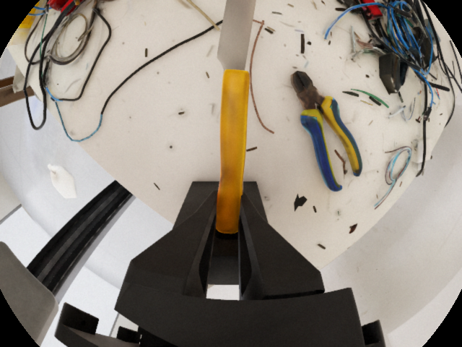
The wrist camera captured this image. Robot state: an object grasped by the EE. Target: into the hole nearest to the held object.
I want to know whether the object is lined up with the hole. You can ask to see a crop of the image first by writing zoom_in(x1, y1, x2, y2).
zoom_in(160, 130, 290, 260)
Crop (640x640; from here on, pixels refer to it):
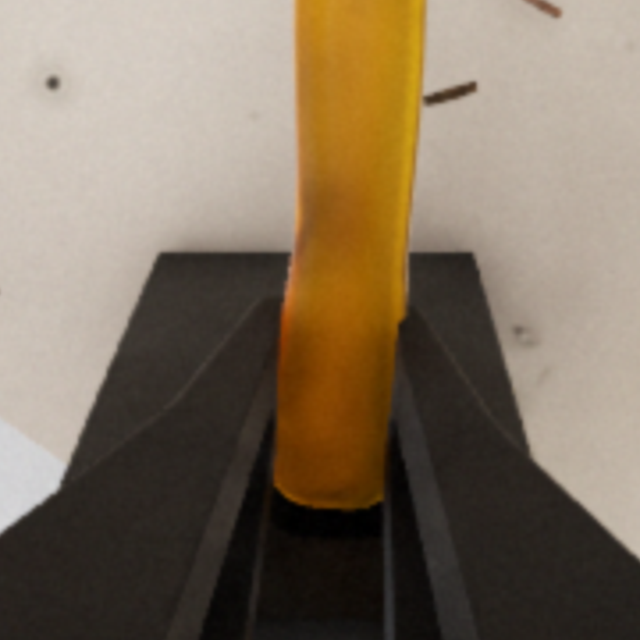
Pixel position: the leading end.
[331, 496]
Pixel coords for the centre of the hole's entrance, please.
[335, 510]
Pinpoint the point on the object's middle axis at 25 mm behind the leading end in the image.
[340, 352]
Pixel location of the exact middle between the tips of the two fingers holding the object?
[337, 335]
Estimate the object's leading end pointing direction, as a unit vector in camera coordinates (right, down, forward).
[-0.06, 0.92, 0.40]
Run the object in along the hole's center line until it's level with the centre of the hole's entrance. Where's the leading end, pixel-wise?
[331, 509]
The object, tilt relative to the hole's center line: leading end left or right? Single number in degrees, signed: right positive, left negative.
-3.2
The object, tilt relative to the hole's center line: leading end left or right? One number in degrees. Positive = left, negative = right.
3.2
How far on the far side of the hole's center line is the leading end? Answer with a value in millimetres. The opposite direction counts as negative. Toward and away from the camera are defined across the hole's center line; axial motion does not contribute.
0.2
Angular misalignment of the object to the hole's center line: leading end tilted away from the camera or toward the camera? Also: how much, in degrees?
Away, 0.3 degrees
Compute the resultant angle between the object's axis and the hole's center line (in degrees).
3.2 degrees
